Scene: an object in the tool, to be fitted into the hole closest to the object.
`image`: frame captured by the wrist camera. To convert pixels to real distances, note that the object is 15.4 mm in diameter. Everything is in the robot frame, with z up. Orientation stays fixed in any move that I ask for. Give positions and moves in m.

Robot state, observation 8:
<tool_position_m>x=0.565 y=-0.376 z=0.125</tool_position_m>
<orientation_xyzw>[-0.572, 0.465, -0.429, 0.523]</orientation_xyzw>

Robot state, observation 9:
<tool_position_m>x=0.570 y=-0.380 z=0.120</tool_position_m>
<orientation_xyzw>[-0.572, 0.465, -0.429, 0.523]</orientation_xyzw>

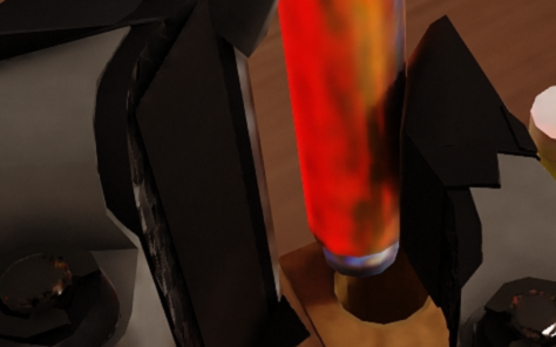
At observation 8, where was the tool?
x=0.565 y=-0.376 z=0.125
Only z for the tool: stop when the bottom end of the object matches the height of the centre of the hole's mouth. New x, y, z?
x=0.570 y=-0.380 z=0.114
